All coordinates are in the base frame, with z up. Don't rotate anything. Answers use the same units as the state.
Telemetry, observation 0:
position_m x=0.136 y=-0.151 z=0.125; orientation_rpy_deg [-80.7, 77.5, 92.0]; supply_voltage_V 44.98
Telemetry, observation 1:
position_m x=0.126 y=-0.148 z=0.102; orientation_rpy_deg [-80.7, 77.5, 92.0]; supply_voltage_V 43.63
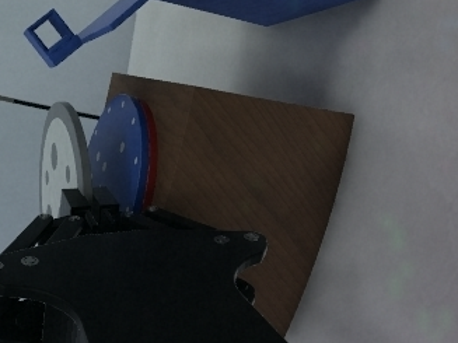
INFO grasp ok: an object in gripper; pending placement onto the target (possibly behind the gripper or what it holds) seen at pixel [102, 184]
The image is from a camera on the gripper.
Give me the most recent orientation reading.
[-80.7, 77.5, 92.0]
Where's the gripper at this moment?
x=0.126 y=-0.148 z=0.102
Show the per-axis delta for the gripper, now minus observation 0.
x=-0.010 y=0.003 z=-0.023
